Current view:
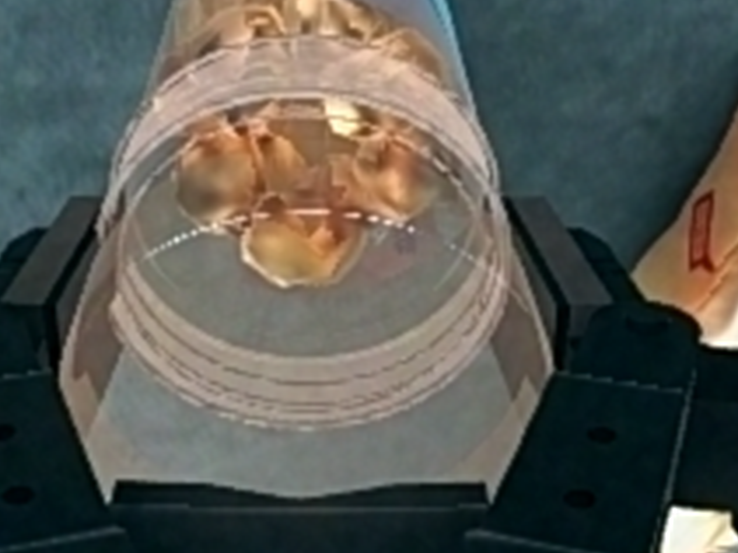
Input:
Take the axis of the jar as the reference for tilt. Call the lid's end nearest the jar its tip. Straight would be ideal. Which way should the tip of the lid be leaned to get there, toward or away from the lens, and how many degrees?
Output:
Toward the lens, 5°
